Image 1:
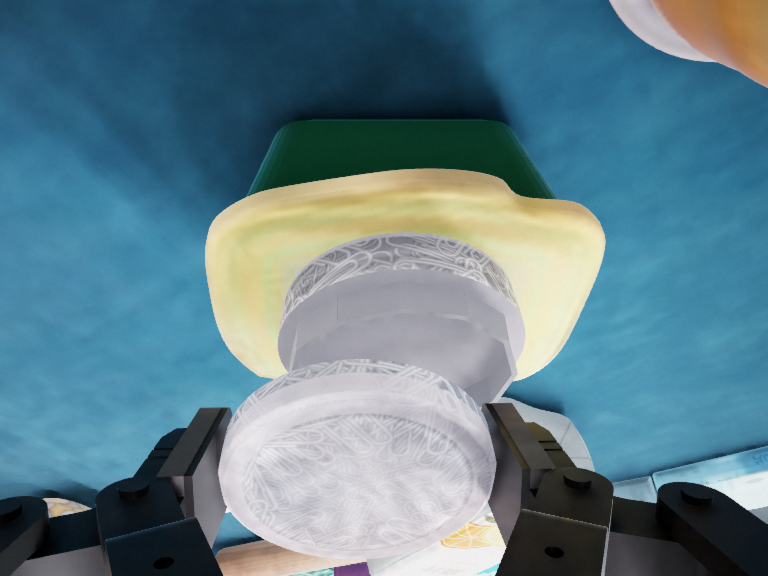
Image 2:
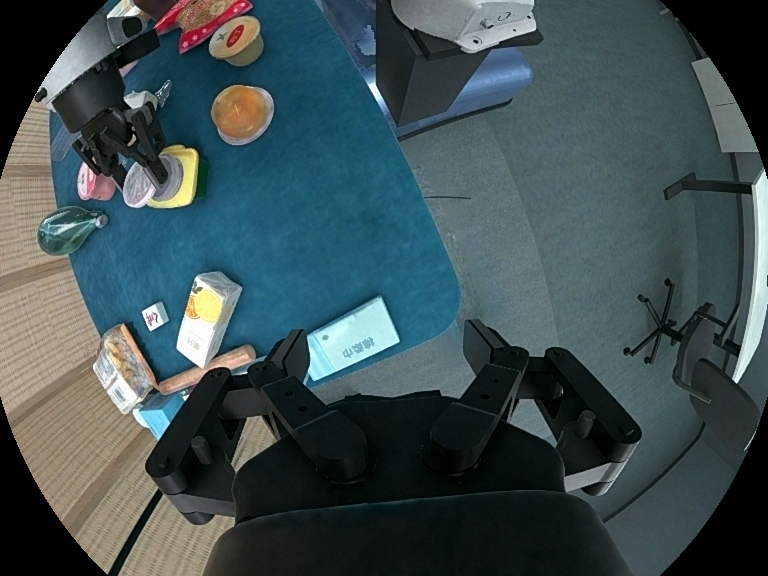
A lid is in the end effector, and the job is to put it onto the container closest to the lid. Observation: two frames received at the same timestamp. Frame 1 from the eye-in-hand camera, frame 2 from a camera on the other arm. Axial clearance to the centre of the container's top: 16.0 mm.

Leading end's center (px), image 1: (358, 453)
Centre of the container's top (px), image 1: (403, 379)
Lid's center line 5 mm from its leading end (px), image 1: (358, 471)
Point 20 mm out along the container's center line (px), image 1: (407, 456)
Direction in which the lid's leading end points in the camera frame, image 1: [-0.04, -0.61, 0.79]
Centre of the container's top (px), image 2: (157, 177)
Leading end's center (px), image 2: (143, 183)
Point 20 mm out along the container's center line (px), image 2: (146, 175)
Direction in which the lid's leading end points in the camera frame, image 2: [-0.05, -0.04, 1.00]
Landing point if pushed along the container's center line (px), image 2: (151, 183)
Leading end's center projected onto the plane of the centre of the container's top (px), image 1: (358, 394)
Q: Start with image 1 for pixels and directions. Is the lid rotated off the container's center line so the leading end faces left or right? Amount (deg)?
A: Left, 1°
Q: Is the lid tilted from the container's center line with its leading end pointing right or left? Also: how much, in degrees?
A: Left, 1°
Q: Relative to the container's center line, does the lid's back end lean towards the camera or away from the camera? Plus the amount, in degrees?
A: Towards, 12°
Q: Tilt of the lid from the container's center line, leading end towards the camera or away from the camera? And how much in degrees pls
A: Away, 12°
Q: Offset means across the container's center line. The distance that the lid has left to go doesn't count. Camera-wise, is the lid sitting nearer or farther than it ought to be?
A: farther
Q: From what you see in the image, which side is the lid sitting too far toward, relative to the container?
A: The left
